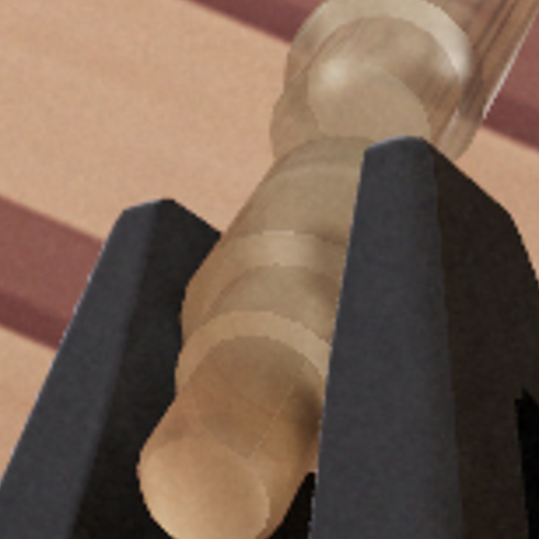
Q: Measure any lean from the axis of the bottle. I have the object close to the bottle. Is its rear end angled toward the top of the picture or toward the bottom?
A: Bottom

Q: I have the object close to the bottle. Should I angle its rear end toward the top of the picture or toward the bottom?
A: Top

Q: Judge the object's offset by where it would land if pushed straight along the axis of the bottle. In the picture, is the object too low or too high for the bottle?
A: It's too low in the picture.

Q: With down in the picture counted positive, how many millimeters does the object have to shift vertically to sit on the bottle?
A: -5.0 mm

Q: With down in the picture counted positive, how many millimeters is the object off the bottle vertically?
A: 5.0 mm

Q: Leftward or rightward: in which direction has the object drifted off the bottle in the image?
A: Rightward

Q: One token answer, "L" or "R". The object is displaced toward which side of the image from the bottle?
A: R

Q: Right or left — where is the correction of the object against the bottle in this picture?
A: Left

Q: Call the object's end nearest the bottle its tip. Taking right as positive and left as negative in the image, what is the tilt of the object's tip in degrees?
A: 3°
